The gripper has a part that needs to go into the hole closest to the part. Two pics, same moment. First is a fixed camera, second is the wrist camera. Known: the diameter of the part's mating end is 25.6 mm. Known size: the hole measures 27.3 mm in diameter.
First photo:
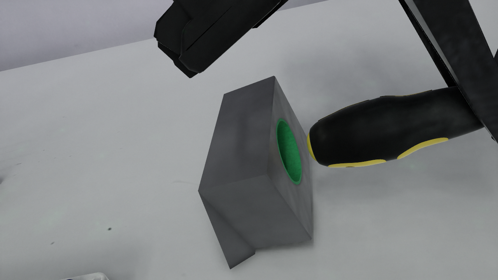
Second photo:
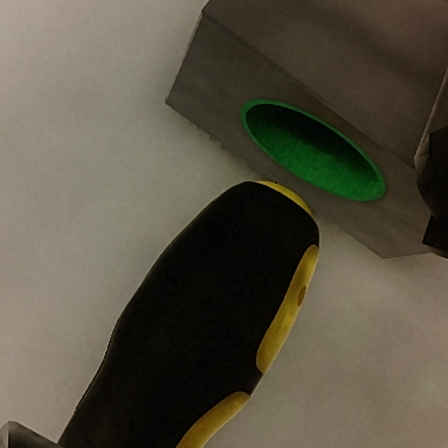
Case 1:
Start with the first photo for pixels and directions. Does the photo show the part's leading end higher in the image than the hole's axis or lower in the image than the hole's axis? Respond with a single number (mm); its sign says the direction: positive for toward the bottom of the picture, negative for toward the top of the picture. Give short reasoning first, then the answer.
Leading end at [308, 147], hole at [289, 150]
Gap along the axis ≈ 7.9 mm
Pushed straight in, it lands at [291, 152]
Its miss has a component of 1.7 px toward the bottom of the picture
Scale that way ≈ 2.25 px/mm
Offset = 1.7 / 2.25 = 0.8 mm
So: 0.8
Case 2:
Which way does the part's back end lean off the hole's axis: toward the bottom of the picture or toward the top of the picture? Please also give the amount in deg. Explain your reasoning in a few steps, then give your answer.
Leading end at [308, 147]
50 mm back along its center line: [434, 116]
If it were straight, that would be at [434, 115]
The difference has a component of 1.5 px toward the bottom of the picture
At about 2.64 px/mm, that's 1.5 / 2.64 = 0.6 mm
Its back end leans asin(0.6 / 50) = 1° that way, so its leading end points toward the top of the picture
So: 1° down
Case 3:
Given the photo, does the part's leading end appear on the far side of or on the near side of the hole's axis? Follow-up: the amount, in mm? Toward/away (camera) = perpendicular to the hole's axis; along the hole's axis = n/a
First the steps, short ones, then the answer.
The first photo: leading end at [308, 147], hole at [289, 150]
The second photo: leading end at [289, 193], hole at [309, 152]
Let g be the gap along the axis, d the offset away from the first photo's camera, and s the offset downward in the first photo
s ≈ 0.8 mm
In the first photo it looks 8.3 mm out along the axis: 0.96 g + 0.29 d = 8.3
In the second photo it looks 0.9 mm across the axis (right is positive): 0.59 d - 0.81 s = 0.9
Solving: g = 7.9 mm, d = 2.6 mm
So: 2.6 mm to the far side
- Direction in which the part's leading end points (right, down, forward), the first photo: [-0.89, 0.25, 0.39]
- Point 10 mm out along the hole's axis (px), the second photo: [281, 196]
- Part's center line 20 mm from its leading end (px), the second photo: [229, 285]
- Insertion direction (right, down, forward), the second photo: [0.54, -0.79, 0.28]
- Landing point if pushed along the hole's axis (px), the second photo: [311, 159]
